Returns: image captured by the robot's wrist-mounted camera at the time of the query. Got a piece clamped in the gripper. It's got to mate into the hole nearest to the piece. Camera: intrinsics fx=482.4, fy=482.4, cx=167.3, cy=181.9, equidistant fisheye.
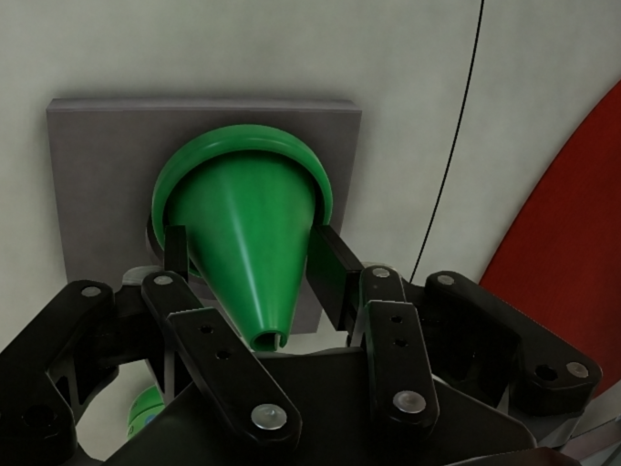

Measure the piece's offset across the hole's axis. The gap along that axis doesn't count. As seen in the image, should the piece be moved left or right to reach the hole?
Left
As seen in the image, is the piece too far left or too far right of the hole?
Too far right
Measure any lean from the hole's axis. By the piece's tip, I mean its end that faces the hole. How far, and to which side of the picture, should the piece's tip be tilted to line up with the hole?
2.3° to the left
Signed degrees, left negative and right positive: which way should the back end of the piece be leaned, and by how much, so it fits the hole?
+2.3°
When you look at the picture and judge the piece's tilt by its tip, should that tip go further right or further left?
The tip should go further left.
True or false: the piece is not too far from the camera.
True
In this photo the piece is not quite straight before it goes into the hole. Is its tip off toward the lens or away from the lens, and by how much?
Toward the lens, 5.5°
